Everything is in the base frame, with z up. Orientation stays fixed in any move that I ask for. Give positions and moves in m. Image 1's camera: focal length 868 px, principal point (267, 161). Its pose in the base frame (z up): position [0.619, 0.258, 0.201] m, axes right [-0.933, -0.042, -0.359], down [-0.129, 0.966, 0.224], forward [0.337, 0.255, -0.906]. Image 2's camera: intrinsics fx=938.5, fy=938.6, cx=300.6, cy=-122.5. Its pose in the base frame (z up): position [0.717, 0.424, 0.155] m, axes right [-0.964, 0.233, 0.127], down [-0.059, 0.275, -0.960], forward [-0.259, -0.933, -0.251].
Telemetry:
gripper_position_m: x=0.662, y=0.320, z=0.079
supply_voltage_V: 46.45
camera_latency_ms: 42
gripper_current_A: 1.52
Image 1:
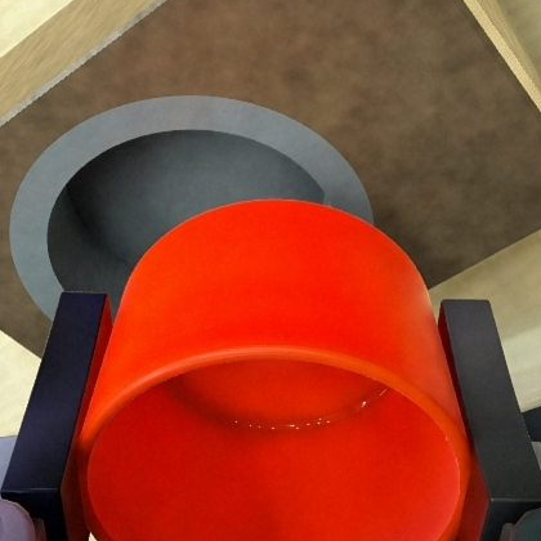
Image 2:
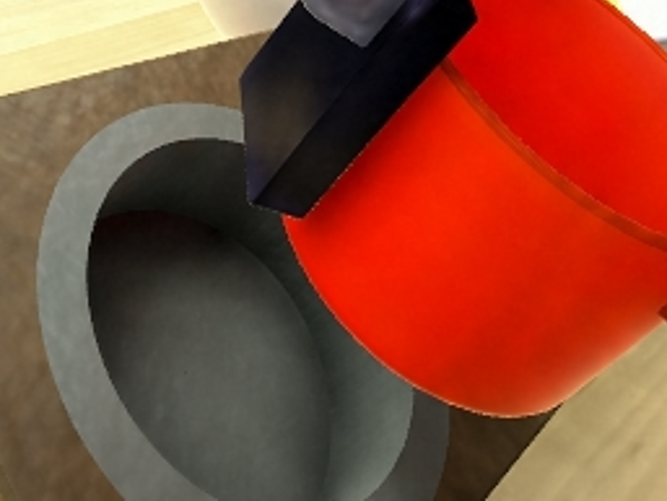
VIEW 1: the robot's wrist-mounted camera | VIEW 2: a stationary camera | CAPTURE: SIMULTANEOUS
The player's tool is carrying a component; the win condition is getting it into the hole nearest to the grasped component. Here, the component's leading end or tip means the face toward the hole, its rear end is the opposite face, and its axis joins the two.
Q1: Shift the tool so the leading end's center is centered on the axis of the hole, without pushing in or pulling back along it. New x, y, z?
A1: x=0.675, y=0.323, z=0.084

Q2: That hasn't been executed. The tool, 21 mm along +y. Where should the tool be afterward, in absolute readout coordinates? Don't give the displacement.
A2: x=0.662, y=0.341, z=0.079

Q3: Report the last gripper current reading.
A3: 1.52 A
